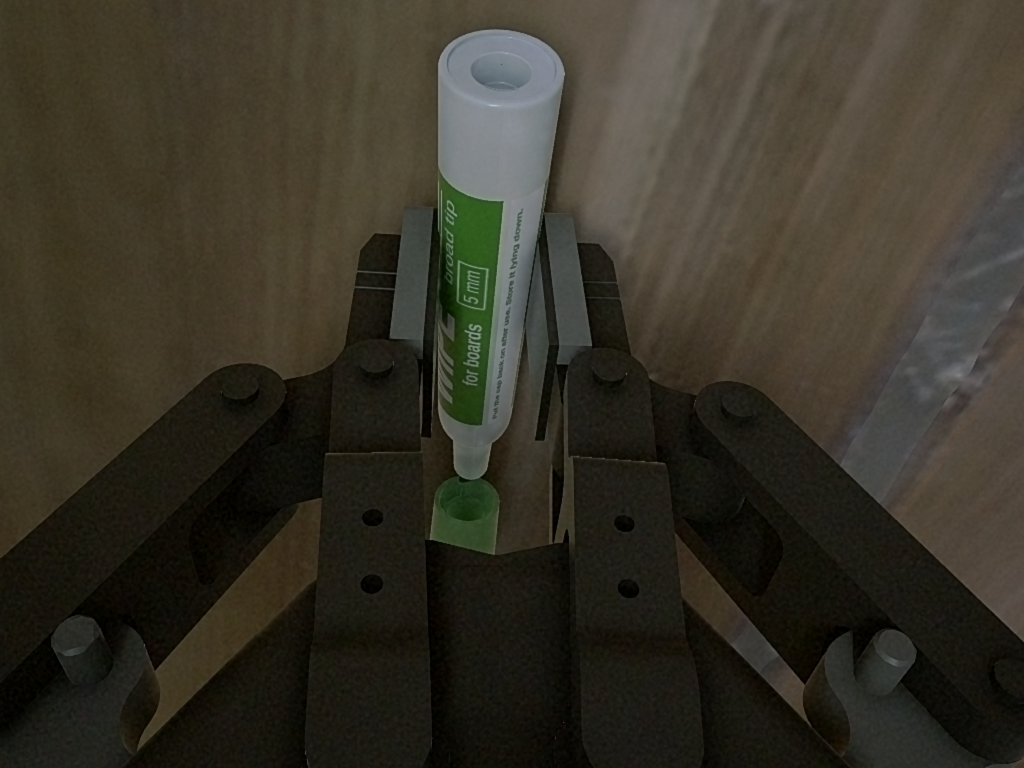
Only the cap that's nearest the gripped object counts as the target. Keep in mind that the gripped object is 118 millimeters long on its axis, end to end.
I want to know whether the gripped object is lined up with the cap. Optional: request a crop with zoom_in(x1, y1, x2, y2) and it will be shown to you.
zoom_in(400, 380, 610, 590)
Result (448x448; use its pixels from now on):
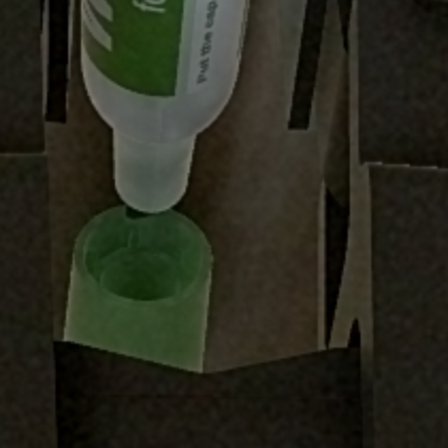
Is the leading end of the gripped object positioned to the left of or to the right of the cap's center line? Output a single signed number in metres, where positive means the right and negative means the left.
-0.0008
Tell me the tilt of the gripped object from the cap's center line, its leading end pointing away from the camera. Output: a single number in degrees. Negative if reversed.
12
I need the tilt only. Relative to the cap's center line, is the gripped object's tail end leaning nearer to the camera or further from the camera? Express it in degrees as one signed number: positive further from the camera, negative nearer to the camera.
-12
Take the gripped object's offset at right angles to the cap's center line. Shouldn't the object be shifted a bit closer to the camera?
Yes
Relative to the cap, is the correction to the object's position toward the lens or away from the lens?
Toward the lens
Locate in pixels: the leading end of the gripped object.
(140, 214)
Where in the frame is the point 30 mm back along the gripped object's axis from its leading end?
(151, 65)
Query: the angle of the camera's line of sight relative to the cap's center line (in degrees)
41°
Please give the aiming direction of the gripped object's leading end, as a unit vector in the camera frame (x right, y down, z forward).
[-0.08, 0.59, 0.80]
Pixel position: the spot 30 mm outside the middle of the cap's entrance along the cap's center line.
(162, 62)
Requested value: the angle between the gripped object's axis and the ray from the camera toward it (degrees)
30°
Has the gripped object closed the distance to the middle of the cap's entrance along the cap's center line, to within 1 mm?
yes
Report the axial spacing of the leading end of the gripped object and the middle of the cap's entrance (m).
0.0005 m
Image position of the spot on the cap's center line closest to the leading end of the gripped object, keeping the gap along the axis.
(143, 251)
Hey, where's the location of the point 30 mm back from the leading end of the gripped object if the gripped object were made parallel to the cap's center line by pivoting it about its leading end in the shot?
(159, 21)
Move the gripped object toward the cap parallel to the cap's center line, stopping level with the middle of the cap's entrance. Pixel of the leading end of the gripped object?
(140, 217)
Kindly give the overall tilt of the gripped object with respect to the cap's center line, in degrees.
12°
